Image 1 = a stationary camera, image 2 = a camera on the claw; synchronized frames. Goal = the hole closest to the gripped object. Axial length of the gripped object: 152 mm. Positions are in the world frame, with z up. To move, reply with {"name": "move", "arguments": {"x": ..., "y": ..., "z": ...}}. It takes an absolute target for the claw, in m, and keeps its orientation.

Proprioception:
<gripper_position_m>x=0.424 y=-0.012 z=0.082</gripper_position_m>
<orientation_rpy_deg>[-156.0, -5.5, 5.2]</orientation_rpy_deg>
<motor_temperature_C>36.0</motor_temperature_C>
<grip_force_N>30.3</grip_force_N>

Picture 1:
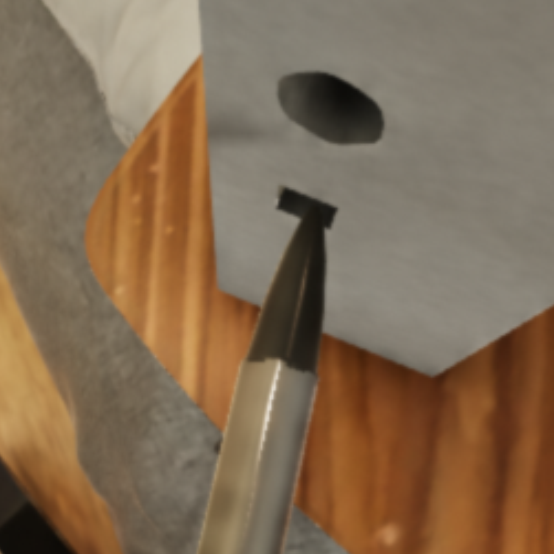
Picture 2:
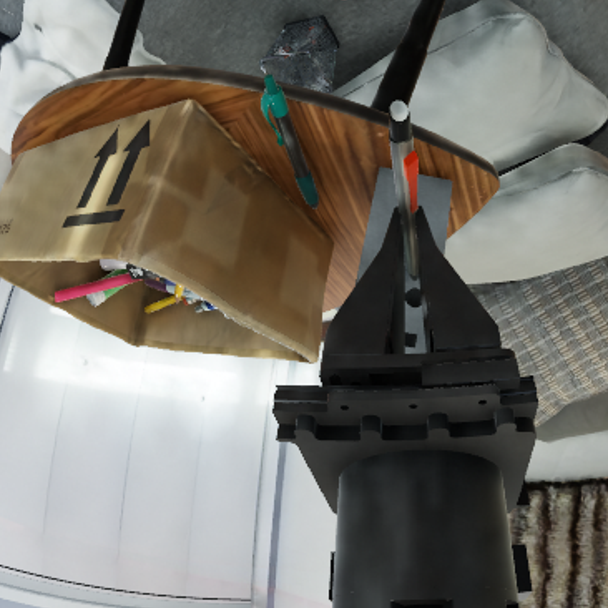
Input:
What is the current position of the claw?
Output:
x=0.424 y=-0.012 z=0.082
